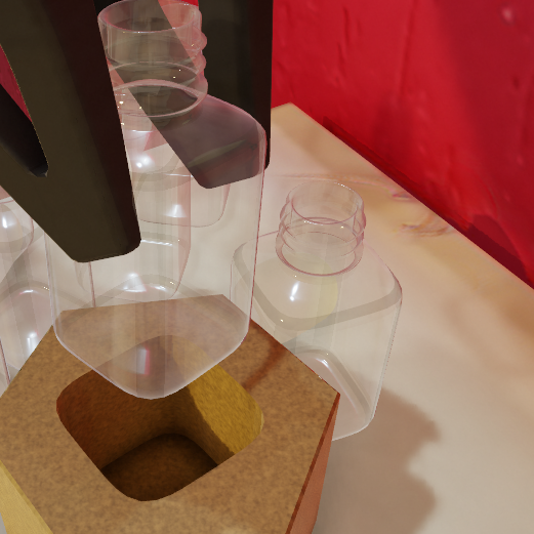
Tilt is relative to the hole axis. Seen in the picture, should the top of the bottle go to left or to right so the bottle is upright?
left
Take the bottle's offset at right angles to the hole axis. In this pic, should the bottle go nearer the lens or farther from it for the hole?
Nearer
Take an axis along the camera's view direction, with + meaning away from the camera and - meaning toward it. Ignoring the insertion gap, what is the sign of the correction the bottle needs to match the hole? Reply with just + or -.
-
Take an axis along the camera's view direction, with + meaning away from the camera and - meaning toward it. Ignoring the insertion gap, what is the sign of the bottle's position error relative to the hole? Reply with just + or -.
+
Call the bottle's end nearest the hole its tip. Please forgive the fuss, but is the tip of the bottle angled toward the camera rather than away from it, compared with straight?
Yes
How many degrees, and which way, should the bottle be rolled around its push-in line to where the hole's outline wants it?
9° clockwise.
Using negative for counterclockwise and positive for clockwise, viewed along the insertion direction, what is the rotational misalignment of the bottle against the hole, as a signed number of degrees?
-9°
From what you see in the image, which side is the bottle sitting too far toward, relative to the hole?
The left
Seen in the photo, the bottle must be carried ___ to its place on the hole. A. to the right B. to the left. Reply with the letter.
A
